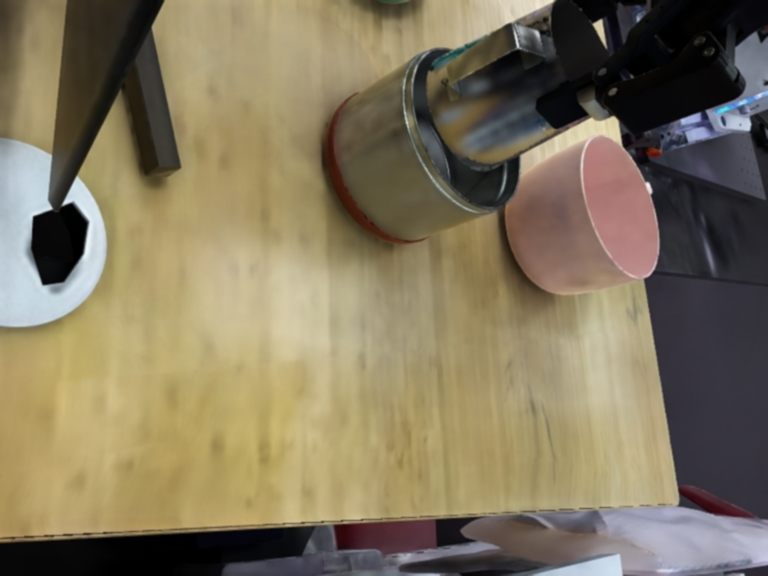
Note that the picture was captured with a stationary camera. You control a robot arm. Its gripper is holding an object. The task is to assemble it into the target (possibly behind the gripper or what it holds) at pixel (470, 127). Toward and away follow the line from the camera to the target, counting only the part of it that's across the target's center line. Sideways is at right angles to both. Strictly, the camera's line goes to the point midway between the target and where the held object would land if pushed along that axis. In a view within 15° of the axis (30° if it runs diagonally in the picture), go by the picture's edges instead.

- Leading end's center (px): (466, 113)
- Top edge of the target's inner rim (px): (433, 50)
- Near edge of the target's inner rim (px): (427, 150)
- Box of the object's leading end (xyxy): [426, 56, 503, 172]
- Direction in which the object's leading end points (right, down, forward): [-0.71, 0.24, 0.66]
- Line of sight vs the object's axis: 59°
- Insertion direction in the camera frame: [-0.70, 0.24, 0.67]
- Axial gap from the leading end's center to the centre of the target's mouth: 5.7 mm
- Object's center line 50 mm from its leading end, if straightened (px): (530, 80)
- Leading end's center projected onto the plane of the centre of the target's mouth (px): (459, 117)
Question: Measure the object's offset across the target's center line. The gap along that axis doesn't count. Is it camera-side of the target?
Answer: Yes.
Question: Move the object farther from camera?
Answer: Yes
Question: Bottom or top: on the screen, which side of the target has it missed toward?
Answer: top
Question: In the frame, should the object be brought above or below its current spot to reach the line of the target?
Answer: Below
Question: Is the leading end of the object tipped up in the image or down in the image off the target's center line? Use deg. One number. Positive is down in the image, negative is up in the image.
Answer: 0
